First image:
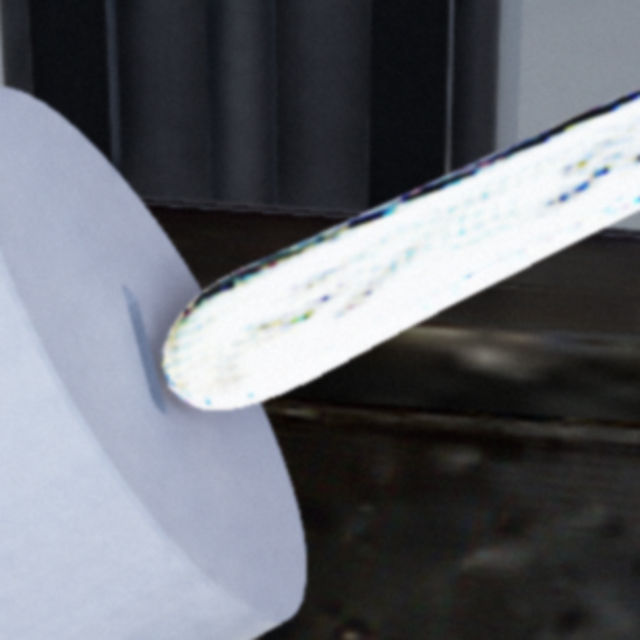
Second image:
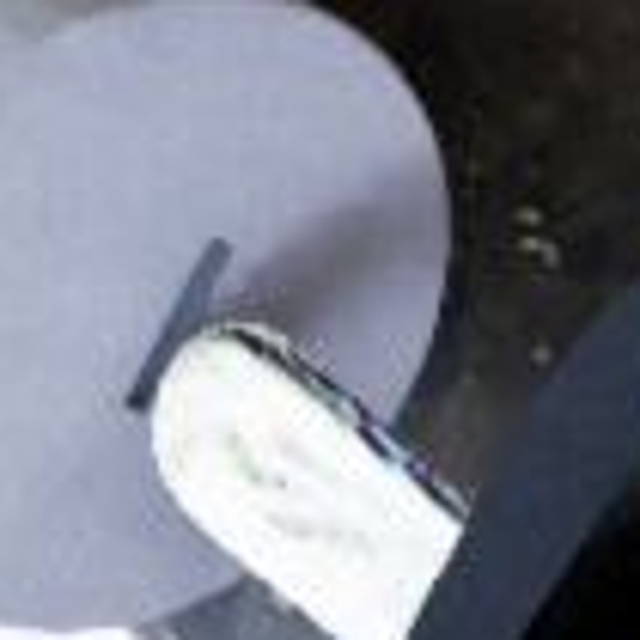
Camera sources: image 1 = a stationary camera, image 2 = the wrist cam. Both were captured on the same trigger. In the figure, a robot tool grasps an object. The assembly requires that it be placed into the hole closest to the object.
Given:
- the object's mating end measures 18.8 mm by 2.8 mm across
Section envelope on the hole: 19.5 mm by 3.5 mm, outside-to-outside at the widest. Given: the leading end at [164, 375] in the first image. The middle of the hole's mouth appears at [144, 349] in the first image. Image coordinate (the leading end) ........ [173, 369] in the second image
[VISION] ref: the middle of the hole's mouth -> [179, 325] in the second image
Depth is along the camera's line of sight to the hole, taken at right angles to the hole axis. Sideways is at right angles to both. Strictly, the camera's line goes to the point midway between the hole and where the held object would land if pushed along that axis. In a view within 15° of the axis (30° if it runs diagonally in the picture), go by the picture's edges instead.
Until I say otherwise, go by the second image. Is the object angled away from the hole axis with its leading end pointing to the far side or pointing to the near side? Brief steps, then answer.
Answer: Leading end at [173, 369]
30 mm back along its center line: [357, 529]
If it were straight, that would be at [342, 516]
The difference has a component of 21.0 px to the far side
At about 7.73 px/mm, that's 21.0 / 7.73 = 2.7 mm
Its tail end leans asin(2.7 / 30) = 5° that way, so its leading end points to the near side
Answer: near side
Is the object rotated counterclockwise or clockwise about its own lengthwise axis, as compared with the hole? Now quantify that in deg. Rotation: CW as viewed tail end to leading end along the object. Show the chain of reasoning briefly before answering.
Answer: Across its leading end, its midline runs from [150, 410] to [196, 328]
Matched to the hole, that would run from [151, 410] to [195, 328]
So it's rolled about 0°
Answer: 0°
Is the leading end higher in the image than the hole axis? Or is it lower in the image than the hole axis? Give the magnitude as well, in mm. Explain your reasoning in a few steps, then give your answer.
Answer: Leading end at [173, 369], hole at [179, 325]
Gap along the axis ≈ 1.2 mm
Pushed straight in, it lands at [167, 364]
Its miss has a component of 37.4 px toward the bottom of the picture
Scale that way ≈ 10.21 px/mm
Offset = 37.4 / 10.21 = 3.7 mm
Answer: lower, 3.7 mm
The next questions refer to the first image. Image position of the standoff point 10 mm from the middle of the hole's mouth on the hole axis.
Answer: [218, 307]
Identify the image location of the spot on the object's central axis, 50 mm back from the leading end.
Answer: [564, 189]
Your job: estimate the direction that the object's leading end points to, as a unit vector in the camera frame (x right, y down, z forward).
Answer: [-0.87, 0.41, 0.28]
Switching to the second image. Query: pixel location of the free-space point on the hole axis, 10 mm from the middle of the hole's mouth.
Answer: [230, 367]
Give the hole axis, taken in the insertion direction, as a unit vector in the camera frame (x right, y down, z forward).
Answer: [-0.60, -0.30, 0.74]
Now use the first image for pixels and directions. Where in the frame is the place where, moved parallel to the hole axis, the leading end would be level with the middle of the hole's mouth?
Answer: [156, 380]
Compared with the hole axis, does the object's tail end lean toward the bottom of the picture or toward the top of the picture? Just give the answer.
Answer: down
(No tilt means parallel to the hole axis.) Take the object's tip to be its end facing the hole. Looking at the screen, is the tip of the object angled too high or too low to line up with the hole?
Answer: Too high
